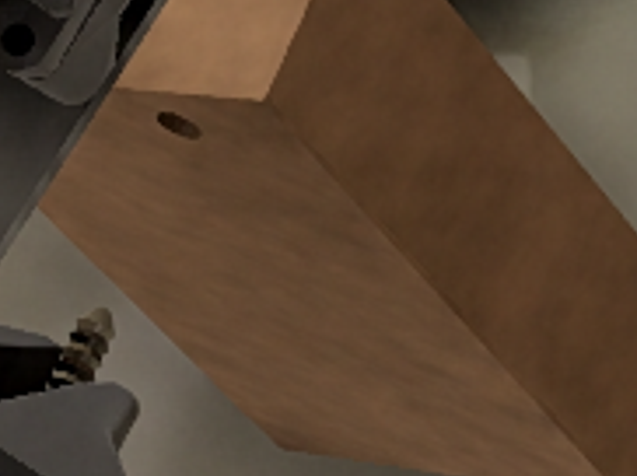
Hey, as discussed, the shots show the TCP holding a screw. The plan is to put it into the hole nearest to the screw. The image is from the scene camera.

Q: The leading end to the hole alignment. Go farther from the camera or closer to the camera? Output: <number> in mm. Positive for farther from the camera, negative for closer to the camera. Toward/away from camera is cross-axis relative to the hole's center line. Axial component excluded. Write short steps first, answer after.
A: Leading end at [104, 310], hole at [179, 125]
Gap along the axis ≈ 22.4 mm
Pushed straight in, it lands at [194, 116]
Its miss has a component of 14.6 px closer to the camera
Scale that way ≈ 3.8 px/mm
Offset = 14.6 / 3.8 = 3.8 mm
Answer: 3.8

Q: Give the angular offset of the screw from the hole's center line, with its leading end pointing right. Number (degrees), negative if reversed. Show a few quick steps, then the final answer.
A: Leading end at [104, 310]
10 mm back along its center line: [61, 401]
If it were straight, that would be at [62, 399]
The difference has a component of 0.3 px left
At about 10.4 px/mm, that's 0.3 / 10.4 = 0.0 mm
Its tail end leans asin(0.0 / 10) = 0° that way
Answer: 0
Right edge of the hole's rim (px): [201, 136]
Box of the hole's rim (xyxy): [156, 112, 201, 138]
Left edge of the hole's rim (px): [156, 115]
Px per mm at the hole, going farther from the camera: 3.8
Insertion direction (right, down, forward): [0.37, -0.82, 0.44]
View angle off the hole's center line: 68°
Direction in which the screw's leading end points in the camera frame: [0.38, -0.84, 0.39]
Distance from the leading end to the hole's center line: 4.0 mm
